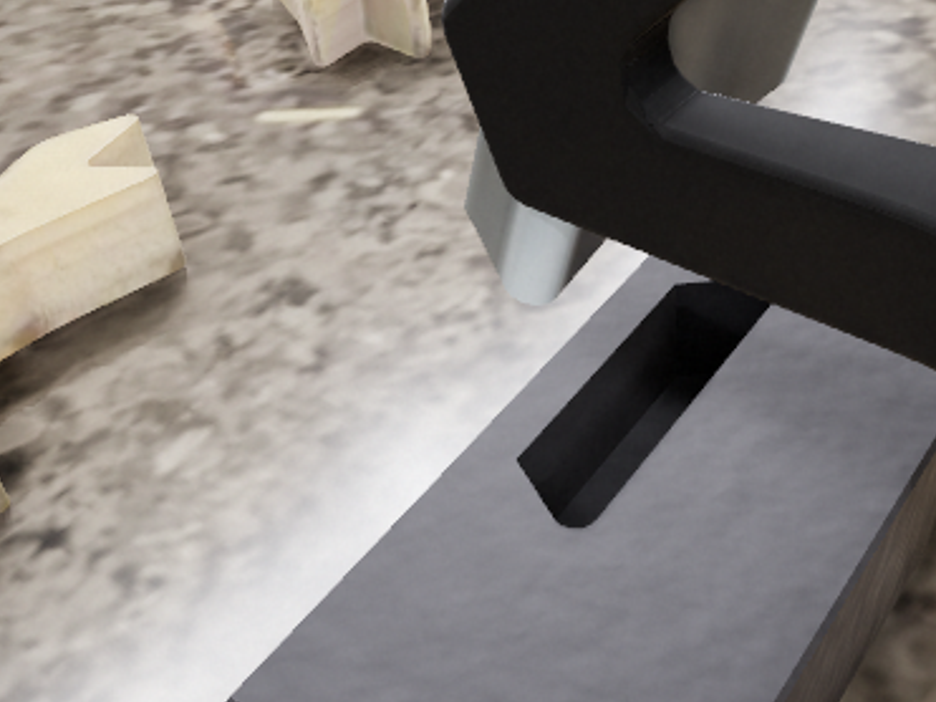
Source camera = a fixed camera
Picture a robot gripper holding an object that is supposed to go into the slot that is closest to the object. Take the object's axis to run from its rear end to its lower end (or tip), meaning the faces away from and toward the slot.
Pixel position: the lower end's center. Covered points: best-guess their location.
(627, 148)
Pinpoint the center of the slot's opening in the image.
(647, 380)
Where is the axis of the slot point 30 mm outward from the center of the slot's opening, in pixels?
(639, 134)
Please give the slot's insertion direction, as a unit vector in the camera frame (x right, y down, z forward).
[0.11, 0.72, 0.68]
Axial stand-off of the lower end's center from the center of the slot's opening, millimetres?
33.5 mm
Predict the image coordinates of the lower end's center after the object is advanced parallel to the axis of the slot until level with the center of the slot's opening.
(639, 433)
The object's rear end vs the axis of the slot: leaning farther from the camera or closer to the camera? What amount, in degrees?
Closer, 7 degrees
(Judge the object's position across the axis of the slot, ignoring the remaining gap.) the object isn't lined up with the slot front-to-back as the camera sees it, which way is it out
forward, toward the camera
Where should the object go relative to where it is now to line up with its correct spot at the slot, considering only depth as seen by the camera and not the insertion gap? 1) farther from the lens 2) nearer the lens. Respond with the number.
1
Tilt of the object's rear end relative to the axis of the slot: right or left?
Right
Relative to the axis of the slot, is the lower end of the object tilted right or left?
Left
